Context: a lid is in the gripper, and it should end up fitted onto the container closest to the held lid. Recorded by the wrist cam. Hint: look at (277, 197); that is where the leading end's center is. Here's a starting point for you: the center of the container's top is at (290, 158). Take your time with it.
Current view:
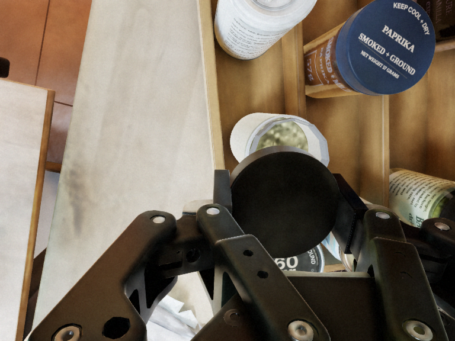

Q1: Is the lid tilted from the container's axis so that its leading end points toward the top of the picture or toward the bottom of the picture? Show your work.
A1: Leading end at (277, 197)
10 mm back along its center line: (282, 206)
If it were straight, that would be at (283, 203)
The difference has a component of 2.4 px toward the bottom of the picture
At about 2.19 px/mm, that's 2.4 / 2.19 = 1.1 mm
Its back end leans asin(1.1 / 10) = 6° that way, so its leading end points toward the top of the picture
So: Up
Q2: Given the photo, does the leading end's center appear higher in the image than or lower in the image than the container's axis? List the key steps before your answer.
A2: Leading end at (277, 197), container at (290, 158)
Gap along the axis ≈ 31.0 mm
Pushed straight on, it lands at (264, 183)
Its miss has a component of 24.6 px toward the bottom of the picture
Scale that way ≈ 1.76 px/mm
Offset = 24.6 / 1.76 = 14.0 mm
So: Lower
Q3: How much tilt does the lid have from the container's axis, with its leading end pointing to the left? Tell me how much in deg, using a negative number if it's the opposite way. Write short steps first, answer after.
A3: Leading end at (277, 197)
10 mm back along its center line: (282, 206)
If it were straight, that would be at (283, 203)
The difference has a component of 0.7 px to the left
At about 2.23 px/mm, that's 0.7 / 2.23 = 0.3 mm
Its back end leans asin(0.3 / 10) = 2° that way, so its leading end points to the right
So: -2
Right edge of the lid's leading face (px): (330, 197)
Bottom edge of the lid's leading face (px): (275, 245)
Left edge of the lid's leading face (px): (224, 198)
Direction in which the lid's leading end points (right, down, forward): [-0.05, -0.29, 0.96]
